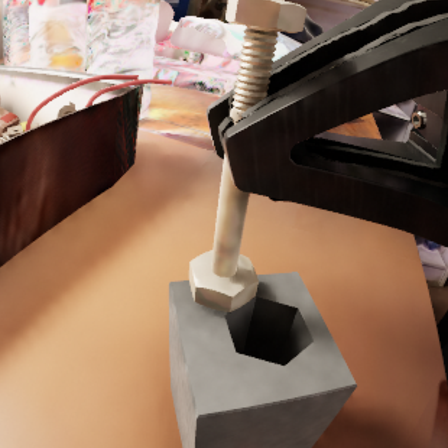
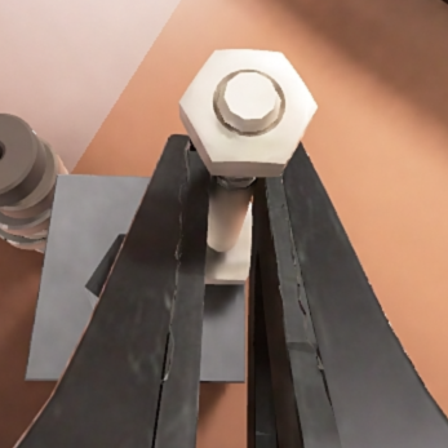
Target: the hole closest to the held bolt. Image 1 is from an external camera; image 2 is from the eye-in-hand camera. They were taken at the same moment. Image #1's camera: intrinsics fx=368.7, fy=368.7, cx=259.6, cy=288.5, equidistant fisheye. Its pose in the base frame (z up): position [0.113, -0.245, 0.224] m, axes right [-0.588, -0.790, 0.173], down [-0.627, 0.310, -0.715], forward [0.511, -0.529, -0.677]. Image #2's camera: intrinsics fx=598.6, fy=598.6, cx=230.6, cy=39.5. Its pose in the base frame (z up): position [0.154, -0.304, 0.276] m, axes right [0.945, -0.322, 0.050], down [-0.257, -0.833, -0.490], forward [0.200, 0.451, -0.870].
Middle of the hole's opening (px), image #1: [269, 328]
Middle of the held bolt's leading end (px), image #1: [221, 288]
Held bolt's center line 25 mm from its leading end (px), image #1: [233, 199]
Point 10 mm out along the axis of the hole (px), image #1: [278, 298]
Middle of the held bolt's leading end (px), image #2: [220, 241]
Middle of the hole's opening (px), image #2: [143, 287]
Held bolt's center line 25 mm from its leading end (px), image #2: [227, 207]
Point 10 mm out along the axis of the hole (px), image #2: [138, 279]
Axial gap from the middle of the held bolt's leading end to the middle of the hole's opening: 0 mm
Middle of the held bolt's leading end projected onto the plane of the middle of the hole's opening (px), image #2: [220, 242]
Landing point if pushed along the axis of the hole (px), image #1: [221, 289]
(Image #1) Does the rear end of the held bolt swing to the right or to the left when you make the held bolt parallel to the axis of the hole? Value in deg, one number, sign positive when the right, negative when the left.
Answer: +0.4
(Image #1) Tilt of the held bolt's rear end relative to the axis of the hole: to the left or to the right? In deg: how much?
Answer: Left, 0.4°
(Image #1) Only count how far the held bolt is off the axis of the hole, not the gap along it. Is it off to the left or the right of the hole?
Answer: left
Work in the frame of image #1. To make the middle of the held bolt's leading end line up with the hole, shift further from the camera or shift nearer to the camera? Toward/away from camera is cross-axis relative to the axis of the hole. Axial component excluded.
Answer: Nearer
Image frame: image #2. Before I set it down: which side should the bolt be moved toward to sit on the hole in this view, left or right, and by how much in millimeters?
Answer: Left, 14 millimeters
